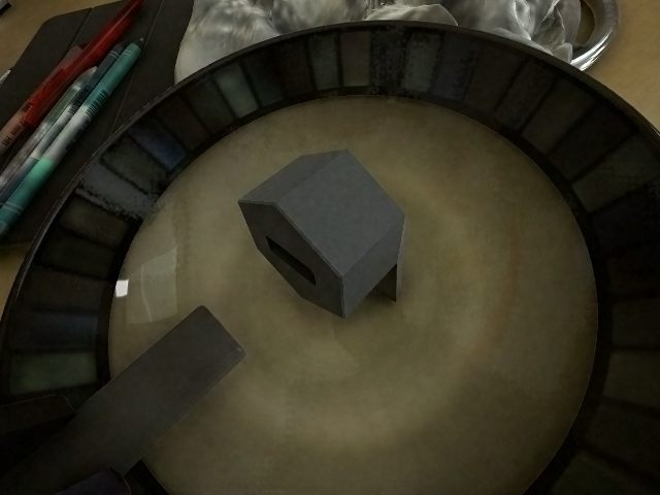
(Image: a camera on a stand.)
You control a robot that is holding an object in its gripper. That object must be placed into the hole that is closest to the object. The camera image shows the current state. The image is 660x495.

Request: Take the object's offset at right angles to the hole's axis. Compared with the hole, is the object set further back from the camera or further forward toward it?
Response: Further back

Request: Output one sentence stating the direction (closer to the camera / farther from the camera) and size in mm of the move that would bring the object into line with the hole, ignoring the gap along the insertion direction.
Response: Move it 8.3 mm closer to the camera.

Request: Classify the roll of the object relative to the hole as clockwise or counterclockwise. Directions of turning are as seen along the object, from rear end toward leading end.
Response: clockwise

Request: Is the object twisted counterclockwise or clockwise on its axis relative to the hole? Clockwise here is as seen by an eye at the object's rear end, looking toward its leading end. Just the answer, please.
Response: clockwise

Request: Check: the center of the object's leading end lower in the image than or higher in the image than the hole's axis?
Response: lower

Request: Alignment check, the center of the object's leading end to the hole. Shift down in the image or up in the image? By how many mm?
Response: up, 2.1 mm

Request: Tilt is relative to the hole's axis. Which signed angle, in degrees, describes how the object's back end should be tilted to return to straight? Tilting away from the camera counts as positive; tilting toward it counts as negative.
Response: -3°

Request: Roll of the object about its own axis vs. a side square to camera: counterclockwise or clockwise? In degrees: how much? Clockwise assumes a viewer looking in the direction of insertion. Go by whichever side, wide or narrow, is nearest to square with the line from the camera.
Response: counterclockwise, 24°

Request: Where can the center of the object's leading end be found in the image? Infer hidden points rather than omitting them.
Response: [225, 327]

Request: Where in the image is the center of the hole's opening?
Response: [290, 260]

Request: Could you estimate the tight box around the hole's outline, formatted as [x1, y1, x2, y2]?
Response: [264, 234, 316, 287]

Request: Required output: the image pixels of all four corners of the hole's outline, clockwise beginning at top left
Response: [264, 234], [313, 271], [316, 287], [270, 250]

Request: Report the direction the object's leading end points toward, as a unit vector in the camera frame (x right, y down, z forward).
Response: [0.69, -0.64, 0.35]

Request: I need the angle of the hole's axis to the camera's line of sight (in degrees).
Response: 73°

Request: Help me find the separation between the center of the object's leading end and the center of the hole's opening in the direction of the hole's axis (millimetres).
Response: 23.6 mm

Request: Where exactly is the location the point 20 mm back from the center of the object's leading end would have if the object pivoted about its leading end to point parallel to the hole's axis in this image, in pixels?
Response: [159, 386]
